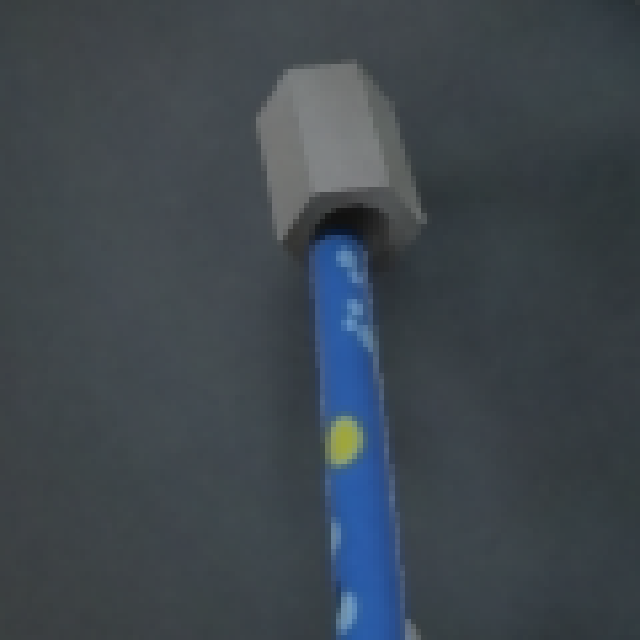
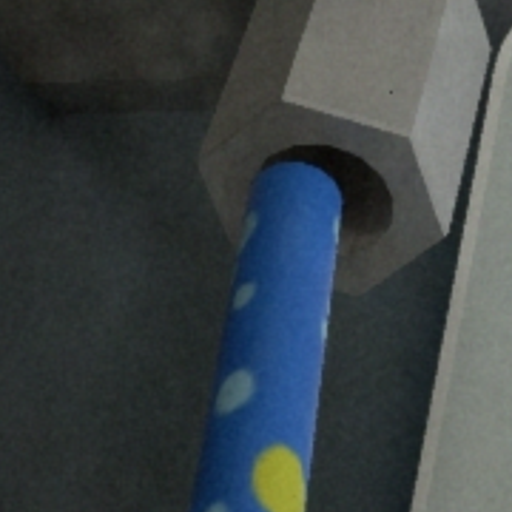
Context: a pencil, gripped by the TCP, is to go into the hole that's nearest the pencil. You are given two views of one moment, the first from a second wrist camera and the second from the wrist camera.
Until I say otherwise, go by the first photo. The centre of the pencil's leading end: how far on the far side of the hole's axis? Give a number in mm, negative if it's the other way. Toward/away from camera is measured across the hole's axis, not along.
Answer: 0.5

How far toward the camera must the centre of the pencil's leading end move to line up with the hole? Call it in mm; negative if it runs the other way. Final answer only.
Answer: 0.5
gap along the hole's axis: 2.7 mm
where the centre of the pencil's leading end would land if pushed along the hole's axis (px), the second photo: (301, 178)

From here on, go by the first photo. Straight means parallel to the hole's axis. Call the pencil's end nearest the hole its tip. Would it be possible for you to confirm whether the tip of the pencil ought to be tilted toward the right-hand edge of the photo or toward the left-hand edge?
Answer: It ought to be tilted toward the left-hand edge.

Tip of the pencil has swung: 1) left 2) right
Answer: 2
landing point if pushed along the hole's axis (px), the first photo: (334, 240)
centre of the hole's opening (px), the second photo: (321, 201)
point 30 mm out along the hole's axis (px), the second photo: (233, 491)
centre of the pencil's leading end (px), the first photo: (337, 255)
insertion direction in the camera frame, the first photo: [-0.07, -0.83, 0.55]

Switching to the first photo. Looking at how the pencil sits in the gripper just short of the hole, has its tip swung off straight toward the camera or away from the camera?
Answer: Its tip has swung 9° away from the camera.

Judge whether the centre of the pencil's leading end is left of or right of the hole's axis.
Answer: left

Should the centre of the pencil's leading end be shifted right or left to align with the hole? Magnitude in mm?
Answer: right, 2.4 mm
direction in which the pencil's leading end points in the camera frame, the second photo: [-0.04, -0.53, 0.84]
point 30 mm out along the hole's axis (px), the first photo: (392, 420)
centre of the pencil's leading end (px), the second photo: (294, 201)
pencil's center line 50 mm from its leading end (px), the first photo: (366, 562)
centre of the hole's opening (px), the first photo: (352, 234)
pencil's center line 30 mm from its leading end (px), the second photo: (255, 458)

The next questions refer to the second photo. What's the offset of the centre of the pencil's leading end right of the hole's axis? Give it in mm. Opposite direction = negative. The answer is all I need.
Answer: -1.9

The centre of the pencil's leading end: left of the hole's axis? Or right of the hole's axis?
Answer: left

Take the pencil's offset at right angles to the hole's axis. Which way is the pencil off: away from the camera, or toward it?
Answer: toward

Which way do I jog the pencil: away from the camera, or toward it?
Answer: away
